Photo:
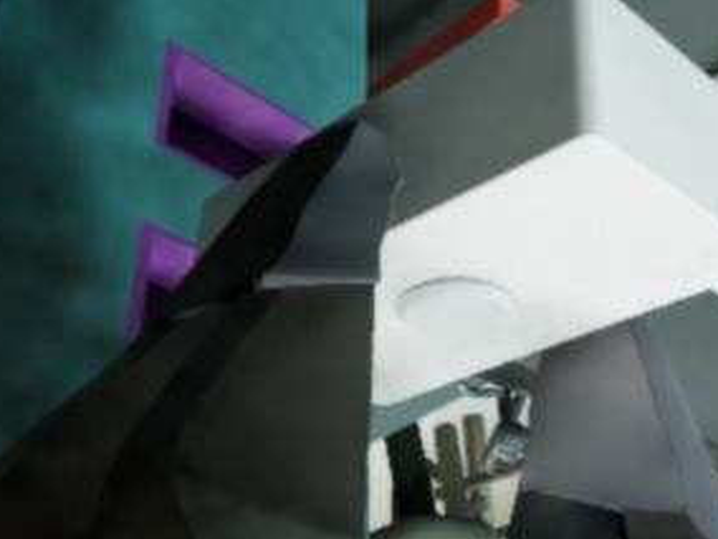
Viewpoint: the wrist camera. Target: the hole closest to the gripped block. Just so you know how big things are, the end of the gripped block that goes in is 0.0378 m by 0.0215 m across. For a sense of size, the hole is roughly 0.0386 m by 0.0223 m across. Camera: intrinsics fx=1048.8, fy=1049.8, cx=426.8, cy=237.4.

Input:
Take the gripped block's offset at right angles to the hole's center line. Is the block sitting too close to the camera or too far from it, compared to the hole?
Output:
Too close

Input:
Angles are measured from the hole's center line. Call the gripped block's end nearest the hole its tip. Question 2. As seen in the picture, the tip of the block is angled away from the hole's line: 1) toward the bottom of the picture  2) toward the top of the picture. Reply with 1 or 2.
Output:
2

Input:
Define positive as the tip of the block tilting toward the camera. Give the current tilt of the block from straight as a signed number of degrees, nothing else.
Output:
-5

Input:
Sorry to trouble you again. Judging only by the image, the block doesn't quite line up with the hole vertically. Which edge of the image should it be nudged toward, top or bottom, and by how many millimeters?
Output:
Top, 1 mm

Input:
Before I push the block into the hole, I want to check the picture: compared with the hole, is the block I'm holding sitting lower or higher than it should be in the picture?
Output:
lower

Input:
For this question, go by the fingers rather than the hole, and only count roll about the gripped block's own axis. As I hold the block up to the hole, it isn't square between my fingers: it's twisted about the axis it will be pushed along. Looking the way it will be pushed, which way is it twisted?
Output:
Counterclockwise
